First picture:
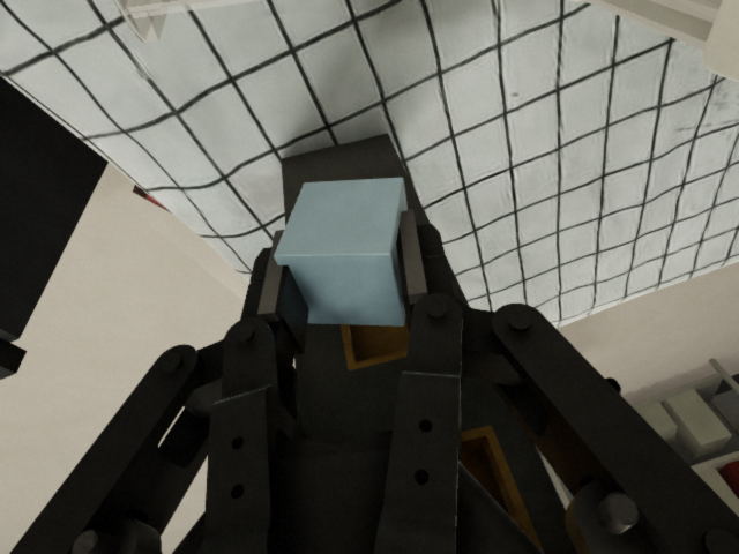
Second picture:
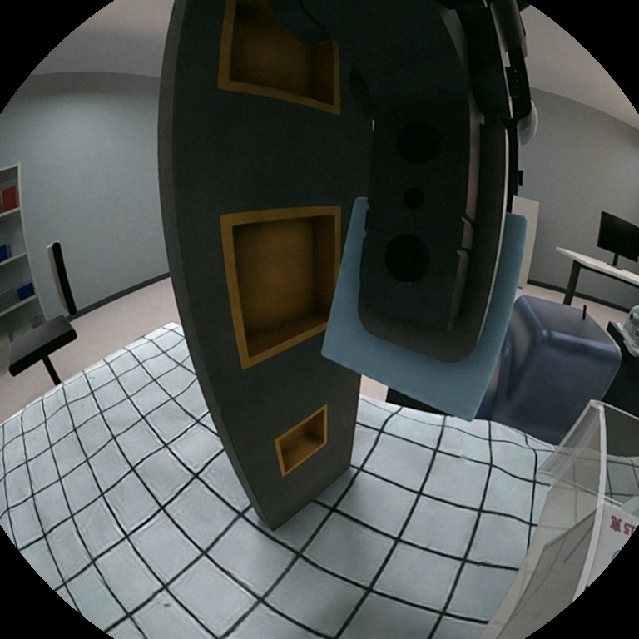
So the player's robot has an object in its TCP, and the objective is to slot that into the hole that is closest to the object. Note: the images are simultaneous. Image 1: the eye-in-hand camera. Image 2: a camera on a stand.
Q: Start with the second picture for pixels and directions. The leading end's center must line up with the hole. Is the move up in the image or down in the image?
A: down
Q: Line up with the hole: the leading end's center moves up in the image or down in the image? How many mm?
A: down, 5.7 mm
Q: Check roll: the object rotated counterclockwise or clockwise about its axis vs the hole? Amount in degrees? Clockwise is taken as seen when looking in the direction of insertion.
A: clockwise, 20°
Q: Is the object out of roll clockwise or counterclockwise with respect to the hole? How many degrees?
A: clockwise, 20°
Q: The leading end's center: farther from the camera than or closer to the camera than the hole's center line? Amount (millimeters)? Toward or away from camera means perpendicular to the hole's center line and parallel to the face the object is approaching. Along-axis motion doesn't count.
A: farther, 7.2 mm
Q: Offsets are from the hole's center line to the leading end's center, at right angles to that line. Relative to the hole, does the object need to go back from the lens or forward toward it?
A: Forward toward the lens, 7.2 mm.
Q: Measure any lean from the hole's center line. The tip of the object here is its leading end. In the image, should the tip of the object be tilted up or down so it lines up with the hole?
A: up
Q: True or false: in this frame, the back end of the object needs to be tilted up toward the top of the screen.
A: False
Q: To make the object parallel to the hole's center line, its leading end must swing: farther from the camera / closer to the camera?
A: farther
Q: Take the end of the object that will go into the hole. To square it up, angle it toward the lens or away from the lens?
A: Away from the lens
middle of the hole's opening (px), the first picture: (390, 313)
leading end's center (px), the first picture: (362, 285)
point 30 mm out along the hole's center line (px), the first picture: (382, 264)
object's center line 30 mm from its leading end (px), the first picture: (345, 226)
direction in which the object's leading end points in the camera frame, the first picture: [0.17, 0.65, 0.74]
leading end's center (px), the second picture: (375, 284)
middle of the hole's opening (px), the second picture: (293, 281)
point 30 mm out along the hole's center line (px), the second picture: (377, 308)
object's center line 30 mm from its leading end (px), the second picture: (486, 315)
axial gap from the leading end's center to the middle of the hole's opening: 23.5 mm
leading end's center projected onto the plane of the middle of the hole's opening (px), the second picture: (314, 268)
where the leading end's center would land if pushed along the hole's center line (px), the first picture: (371, 322)
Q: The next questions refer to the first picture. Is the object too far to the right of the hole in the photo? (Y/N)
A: N
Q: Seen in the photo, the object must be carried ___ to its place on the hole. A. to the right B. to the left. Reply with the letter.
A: A
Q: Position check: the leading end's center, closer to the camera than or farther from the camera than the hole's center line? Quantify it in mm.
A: closer, 2.7 mm
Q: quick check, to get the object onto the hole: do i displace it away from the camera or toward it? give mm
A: away from the camera, 2.7 mm
